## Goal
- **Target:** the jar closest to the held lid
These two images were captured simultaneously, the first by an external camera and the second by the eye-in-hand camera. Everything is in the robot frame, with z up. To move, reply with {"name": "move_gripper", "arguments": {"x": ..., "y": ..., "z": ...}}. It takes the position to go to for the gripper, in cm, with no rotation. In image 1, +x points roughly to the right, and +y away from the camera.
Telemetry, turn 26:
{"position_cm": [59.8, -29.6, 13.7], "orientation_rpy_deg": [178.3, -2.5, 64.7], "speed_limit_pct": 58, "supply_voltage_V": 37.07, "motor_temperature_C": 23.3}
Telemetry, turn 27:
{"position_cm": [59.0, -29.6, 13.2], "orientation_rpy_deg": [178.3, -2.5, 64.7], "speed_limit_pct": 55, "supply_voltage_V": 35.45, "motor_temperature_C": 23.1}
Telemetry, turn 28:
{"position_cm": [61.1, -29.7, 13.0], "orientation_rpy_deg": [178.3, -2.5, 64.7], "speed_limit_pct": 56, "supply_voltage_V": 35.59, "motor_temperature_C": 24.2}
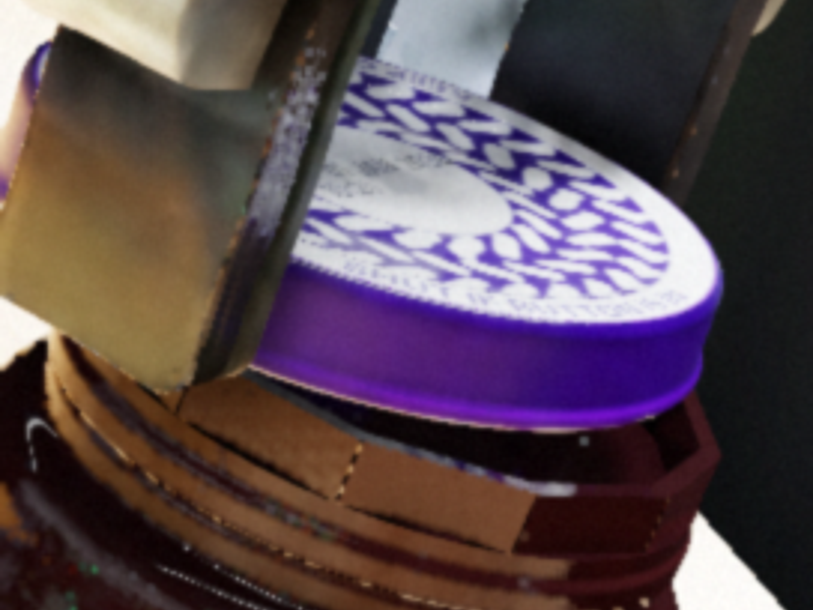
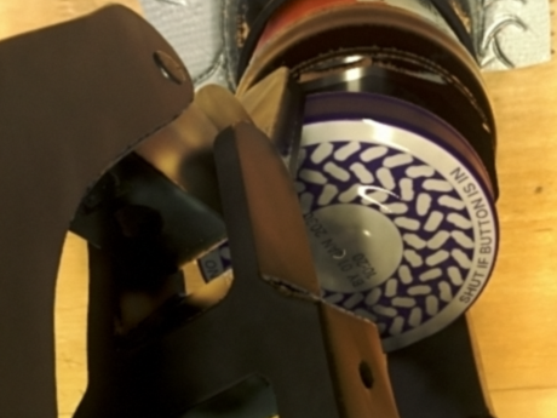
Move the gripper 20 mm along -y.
{"name": "move_gripper", "arguments": {"x": 61.1, "y": -31.7, "z": 13.0}}
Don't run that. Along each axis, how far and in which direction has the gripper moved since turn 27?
[2.1, -0.1, -0.2]
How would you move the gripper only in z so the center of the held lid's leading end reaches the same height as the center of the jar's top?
{"name": "move_gripper", "arguments": {"x": 61.1, "y": -29.7, "z": 12.7}}
